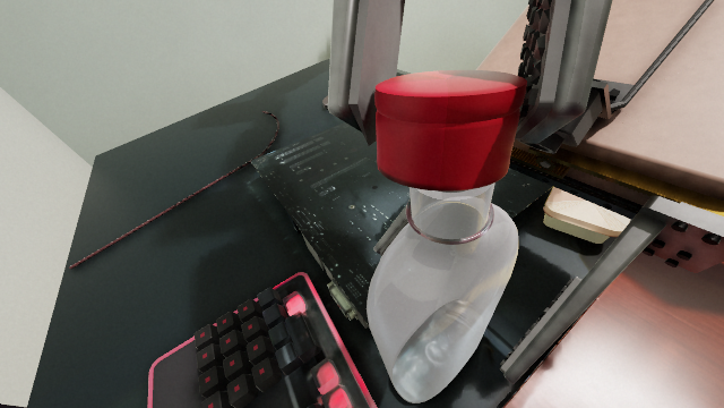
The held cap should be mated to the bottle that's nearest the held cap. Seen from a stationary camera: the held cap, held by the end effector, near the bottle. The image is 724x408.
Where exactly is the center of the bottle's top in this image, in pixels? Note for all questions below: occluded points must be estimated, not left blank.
(450, 170)
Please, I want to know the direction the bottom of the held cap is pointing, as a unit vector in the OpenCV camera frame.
[0.08, 0.84, 0.54]
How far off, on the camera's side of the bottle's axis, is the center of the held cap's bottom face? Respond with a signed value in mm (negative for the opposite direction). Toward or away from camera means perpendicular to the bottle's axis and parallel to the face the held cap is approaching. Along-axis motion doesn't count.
10.8
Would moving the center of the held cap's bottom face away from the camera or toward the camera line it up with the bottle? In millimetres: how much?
Away, 10.8 mm
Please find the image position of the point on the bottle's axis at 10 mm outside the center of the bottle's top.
(452, 142)
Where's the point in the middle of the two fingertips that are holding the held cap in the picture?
(441, 125)
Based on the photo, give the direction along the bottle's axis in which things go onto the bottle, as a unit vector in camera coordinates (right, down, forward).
[0.19, 0.69, 0.70]
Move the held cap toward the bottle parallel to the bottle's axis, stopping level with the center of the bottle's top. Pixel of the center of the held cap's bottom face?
(437, 195)
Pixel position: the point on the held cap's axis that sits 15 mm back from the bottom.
(444, 94)
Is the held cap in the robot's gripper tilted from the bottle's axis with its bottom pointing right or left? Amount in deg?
Left, 3°
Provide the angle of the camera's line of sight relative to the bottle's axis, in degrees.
51°
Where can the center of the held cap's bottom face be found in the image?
(438, 159)
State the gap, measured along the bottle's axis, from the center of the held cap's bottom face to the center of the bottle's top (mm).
12.2 mm
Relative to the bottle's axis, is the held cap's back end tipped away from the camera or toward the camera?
Away
